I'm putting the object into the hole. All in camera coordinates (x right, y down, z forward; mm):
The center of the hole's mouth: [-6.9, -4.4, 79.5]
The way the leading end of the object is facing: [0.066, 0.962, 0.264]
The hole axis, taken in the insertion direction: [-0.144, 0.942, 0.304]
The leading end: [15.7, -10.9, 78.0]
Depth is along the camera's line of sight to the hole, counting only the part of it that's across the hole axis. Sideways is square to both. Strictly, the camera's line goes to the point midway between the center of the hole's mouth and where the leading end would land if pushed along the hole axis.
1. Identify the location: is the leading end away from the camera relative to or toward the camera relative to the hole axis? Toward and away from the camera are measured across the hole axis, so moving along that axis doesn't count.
away

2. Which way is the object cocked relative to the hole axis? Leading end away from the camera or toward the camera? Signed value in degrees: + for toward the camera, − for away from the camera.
2

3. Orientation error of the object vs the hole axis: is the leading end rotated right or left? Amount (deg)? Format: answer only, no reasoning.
right, 12°

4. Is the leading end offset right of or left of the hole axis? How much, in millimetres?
right, 21.4 mm
